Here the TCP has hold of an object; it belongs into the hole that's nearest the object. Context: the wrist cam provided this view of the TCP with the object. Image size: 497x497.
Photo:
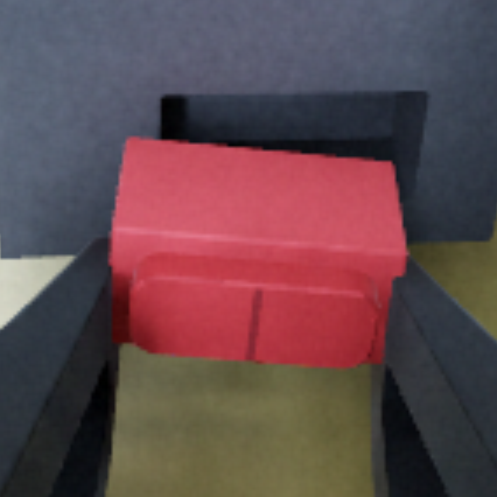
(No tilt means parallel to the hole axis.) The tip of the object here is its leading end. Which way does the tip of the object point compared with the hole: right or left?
Right
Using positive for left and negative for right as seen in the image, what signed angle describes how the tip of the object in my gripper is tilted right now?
-6.1°
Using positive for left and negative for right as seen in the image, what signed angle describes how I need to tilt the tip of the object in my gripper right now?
6.1°
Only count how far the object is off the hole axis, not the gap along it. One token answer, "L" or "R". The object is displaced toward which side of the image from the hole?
L
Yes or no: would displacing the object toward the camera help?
Yes
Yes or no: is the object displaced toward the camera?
No
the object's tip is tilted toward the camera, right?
no
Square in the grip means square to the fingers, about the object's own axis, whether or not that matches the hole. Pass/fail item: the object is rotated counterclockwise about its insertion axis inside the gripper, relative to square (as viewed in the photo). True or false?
False
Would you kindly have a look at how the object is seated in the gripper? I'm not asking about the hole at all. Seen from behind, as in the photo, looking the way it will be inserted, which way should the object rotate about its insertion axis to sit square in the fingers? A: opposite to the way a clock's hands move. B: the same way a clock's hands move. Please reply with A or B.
A
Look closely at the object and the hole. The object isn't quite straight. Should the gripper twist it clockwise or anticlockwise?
anticlockwise
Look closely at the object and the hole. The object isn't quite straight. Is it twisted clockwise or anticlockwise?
clockwise
